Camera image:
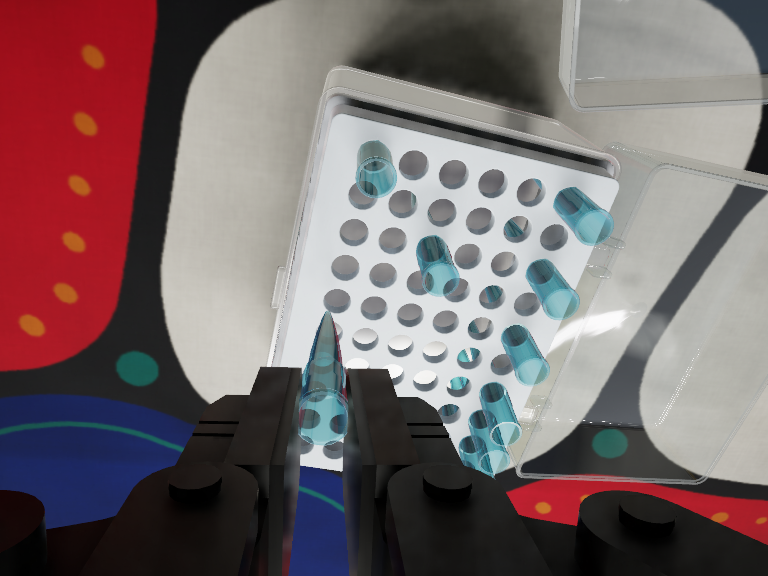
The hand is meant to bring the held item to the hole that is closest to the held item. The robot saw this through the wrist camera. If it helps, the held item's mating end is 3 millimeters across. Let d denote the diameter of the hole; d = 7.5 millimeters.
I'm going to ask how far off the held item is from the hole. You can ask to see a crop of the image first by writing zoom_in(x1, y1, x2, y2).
zoom_in(260, 240, 400, 380)
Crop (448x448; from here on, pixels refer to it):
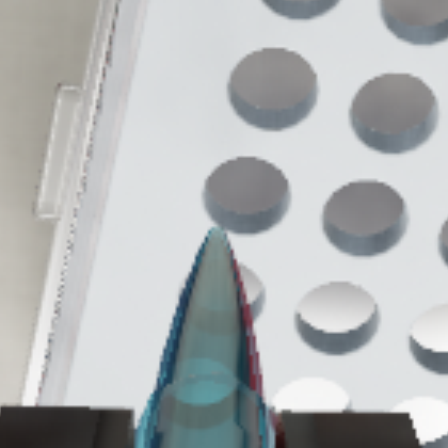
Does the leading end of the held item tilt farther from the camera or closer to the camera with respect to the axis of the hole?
Farther
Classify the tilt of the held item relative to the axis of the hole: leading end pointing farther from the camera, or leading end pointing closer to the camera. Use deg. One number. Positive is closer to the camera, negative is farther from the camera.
-16
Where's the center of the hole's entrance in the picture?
(247, 196)
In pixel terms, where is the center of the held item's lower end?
(217, 234)
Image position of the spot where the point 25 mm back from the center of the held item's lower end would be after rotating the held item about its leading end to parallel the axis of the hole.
(209, 404)
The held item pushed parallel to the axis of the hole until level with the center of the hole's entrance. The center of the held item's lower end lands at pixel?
(218, 195)
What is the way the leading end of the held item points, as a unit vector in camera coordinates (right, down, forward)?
[-0.08, -0.19, 0.98]
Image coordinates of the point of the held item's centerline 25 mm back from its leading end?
(213, 315)
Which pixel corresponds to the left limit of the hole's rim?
(203, 195)
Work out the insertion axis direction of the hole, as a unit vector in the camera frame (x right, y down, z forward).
[-0.06, -0.46, 0.89]
